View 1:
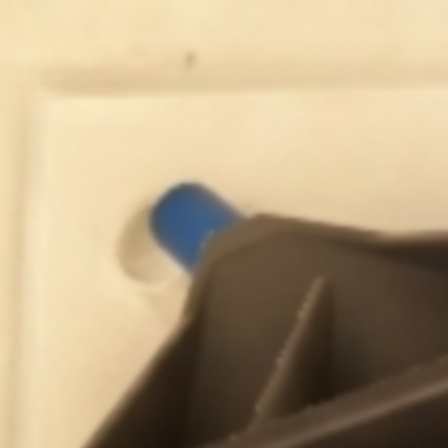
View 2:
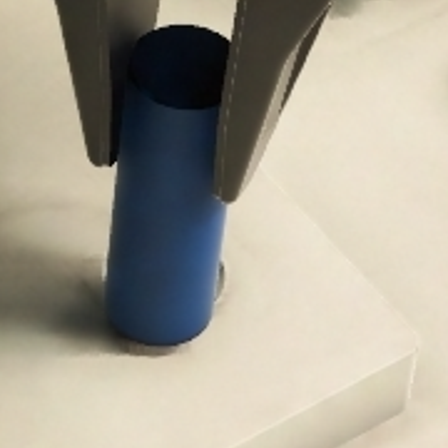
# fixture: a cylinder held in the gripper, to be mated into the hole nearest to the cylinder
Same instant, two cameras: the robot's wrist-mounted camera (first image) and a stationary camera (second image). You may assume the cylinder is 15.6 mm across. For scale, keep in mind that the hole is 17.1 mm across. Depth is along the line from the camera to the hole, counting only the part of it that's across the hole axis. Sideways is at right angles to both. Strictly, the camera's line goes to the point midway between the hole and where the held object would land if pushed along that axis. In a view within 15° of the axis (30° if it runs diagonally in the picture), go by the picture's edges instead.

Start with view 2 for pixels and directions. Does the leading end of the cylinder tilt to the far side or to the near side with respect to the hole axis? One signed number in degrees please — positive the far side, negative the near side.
0
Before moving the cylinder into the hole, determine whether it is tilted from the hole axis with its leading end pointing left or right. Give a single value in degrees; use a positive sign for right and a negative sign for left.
-1
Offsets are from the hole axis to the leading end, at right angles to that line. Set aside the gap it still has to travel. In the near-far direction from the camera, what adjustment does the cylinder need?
Move it farther from the camera.
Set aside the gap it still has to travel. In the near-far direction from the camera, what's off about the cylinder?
It's too near the camera.
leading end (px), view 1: [185, 218]
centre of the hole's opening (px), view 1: [157, 244]
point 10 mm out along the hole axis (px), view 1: [177, 262]
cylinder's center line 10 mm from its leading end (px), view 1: [205, 234]
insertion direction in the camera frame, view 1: [-0.41, -0.24, 0.88]
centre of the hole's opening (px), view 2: [163, 272]
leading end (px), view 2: [158, 306]
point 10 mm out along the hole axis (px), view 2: [167, 226]
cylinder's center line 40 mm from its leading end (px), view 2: [181, 111]
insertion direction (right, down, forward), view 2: [-0.06, 0.66, 0.75]
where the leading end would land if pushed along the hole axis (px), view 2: [157, 313]
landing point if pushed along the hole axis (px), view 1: [182, 215]
